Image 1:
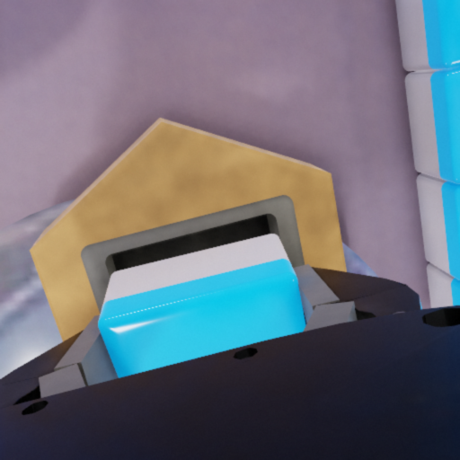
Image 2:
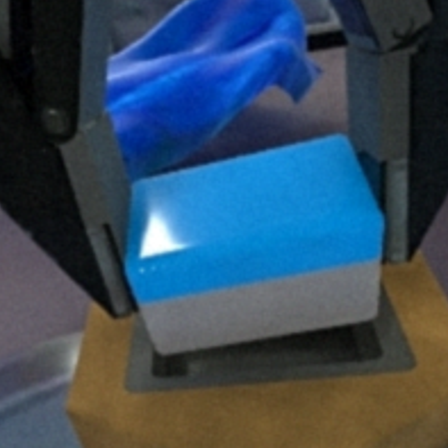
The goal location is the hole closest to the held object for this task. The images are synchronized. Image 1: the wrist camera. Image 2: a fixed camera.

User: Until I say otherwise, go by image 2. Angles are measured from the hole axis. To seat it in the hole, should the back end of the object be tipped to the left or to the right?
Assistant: right

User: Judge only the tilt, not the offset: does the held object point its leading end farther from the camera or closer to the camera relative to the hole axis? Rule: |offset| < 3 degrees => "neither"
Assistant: Farther

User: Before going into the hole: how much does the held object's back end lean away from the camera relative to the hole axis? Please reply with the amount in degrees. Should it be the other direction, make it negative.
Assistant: -6

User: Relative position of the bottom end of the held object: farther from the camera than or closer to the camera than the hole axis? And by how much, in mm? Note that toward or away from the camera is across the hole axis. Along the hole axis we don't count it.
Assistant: 0 mm

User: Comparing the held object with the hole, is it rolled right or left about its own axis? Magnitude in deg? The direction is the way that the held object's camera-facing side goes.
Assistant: 1 degree right

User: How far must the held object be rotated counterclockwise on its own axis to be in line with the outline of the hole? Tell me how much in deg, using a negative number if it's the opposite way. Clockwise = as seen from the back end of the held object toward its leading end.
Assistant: -1

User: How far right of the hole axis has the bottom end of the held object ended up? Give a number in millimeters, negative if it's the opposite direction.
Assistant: 0

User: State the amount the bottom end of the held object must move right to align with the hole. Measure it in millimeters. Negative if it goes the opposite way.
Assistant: 0
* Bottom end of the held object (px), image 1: (207, 302)
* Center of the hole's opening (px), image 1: (205, 291)
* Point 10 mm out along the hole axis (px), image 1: (208, 304)
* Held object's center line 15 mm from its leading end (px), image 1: (210, 329)
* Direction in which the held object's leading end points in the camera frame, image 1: [-0.09, -0.39, 0.92]
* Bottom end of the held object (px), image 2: (256, 290)
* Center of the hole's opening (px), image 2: (258, 317)
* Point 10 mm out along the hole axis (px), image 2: (256, 285)
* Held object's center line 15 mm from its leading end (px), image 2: (248, 241)
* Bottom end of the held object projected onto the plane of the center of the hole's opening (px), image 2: (257, 317)
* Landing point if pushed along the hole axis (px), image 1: (204, 291)

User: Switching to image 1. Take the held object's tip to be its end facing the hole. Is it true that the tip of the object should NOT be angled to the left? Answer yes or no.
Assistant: no

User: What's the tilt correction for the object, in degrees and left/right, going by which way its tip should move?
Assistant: 5° left
